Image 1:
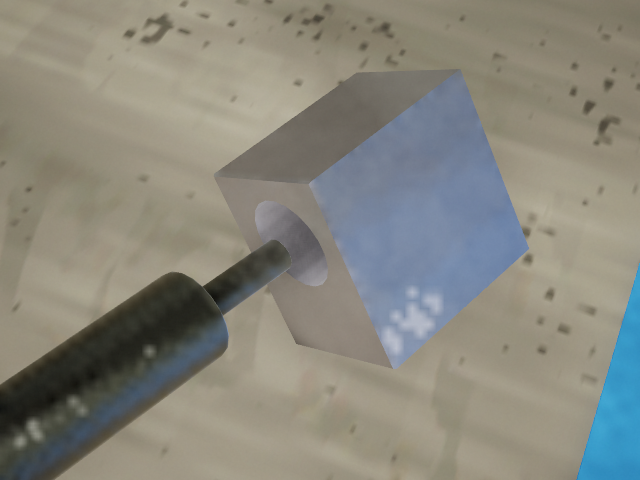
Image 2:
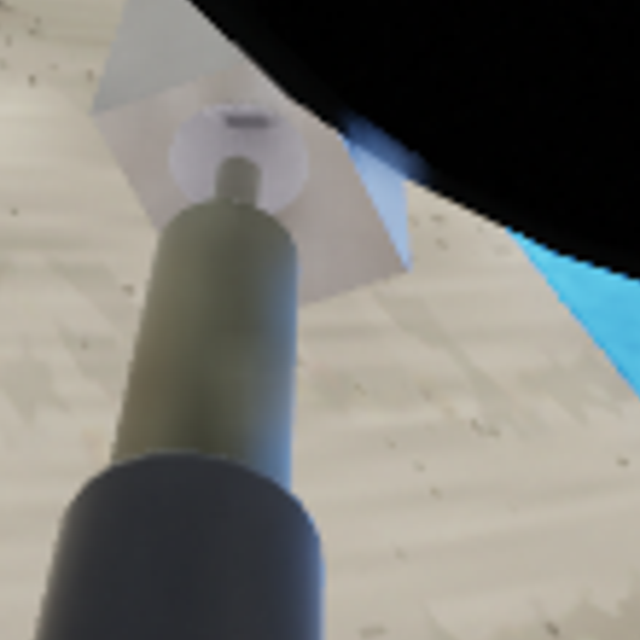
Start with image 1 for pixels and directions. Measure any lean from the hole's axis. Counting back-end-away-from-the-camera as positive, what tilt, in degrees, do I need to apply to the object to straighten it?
3 degrees
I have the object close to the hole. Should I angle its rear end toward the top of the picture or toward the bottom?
Bottom
